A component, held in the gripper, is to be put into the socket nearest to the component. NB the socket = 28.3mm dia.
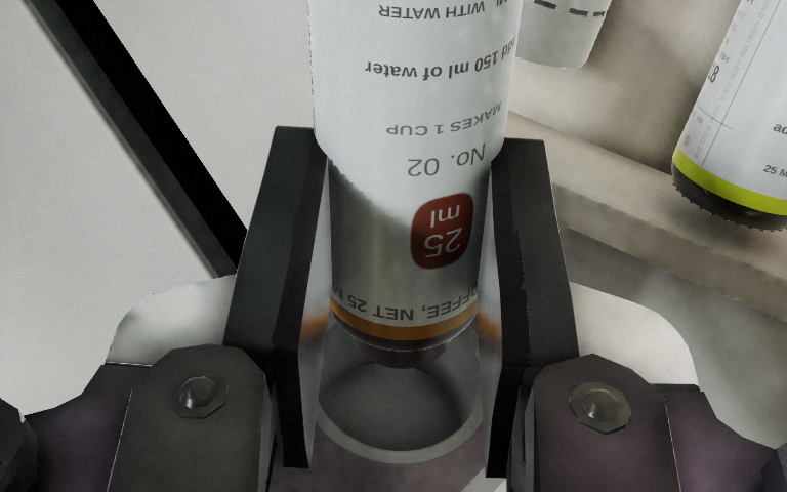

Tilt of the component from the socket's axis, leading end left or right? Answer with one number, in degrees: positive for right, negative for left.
5

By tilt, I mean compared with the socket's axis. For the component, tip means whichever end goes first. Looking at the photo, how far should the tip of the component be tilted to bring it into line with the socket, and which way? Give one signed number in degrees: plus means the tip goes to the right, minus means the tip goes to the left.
-5°

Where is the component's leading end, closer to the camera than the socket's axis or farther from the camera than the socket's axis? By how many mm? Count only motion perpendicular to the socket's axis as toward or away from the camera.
farther, 1.6 mm

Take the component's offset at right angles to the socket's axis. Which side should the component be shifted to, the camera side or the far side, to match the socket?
The camera side, 1.6 mm.

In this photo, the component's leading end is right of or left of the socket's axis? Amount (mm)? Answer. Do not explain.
left, 0.4 mm

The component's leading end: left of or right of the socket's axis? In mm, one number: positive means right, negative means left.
-0.4

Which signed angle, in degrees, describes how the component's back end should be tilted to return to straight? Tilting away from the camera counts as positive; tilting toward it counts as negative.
-9°

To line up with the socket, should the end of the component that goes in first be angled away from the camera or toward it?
away
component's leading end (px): [401, 329]
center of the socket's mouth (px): [397, 371]
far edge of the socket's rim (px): [408, 302]
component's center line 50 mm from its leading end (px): [412, 40]
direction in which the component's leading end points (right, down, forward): [-0.02, 0.75, 0.66]
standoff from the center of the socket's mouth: 10.4 mm
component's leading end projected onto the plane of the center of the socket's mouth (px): [396, 362]
